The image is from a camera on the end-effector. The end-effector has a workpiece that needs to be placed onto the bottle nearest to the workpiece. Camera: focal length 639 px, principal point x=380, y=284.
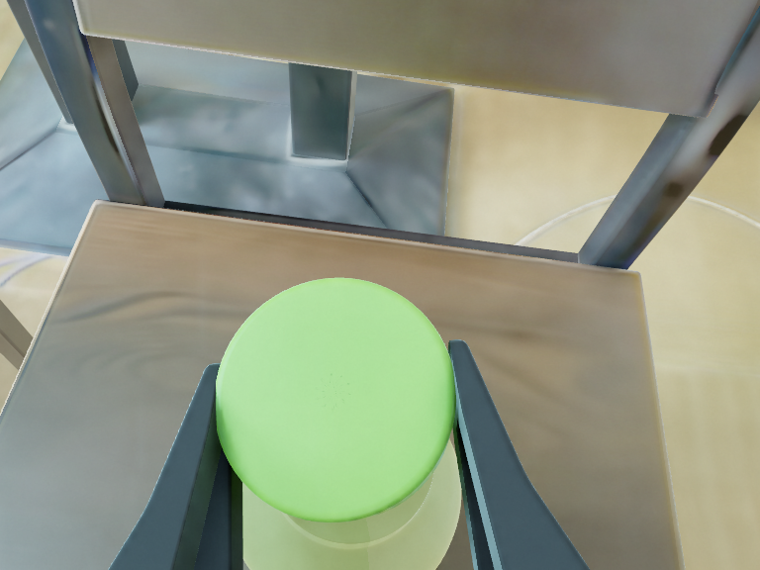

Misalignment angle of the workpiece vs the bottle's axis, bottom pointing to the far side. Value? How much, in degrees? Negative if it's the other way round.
11.2

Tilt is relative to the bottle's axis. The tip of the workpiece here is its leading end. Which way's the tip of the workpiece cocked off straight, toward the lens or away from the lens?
Away
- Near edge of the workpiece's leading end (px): x=331, y=519
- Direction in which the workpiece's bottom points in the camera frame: [0.07, 0.32, 0.94]

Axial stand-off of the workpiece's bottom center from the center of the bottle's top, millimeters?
Can't tell exactly from nearly end-on: roughly 9 to 26 mm. A side view would settle it.

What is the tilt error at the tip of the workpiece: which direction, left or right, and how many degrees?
Right, 7.7°
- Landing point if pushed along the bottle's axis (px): x=344, y=426
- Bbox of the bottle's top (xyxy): [265, 372, 436, 544]

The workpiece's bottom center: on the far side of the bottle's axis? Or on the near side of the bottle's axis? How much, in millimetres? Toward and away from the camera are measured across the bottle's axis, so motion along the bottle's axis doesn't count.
Far side, 6.2 mm

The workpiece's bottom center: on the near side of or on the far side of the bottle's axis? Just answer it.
Far side
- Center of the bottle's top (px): x=351, y=452
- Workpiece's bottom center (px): x=346, y=407
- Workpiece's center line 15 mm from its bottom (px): x=337, y=397
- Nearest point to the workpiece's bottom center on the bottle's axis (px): x=355, y=436
